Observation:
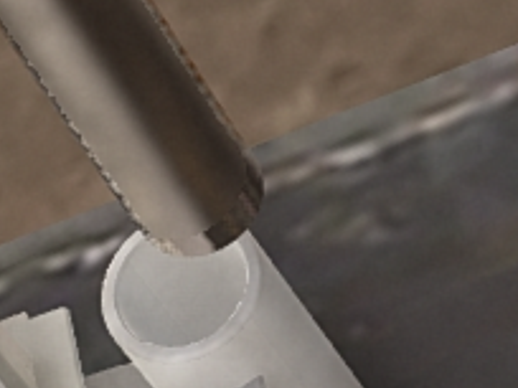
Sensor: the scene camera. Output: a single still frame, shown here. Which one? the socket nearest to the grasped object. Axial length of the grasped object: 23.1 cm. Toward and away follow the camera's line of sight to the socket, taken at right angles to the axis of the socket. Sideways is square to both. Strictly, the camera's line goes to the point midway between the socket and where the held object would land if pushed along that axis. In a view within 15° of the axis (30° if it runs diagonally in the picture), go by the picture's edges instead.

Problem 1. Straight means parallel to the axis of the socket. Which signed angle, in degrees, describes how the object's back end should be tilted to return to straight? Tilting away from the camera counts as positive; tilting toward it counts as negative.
+2°

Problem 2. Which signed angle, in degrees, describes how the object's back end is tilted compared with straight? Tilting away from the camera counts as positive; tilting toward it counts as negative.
-2°

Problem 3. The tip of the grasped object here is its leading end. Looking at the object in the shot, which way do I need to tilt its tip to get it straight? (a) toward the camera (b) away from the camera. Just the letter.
a

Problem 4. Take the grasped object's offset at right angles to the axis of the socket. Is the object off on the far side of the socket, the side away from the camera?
No

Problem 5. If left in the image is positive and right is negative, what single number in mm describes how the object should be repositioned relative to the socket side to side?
+7.8 mm

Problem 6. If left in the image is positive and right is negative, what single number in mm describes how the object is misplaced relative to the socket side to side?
-7.8 mm
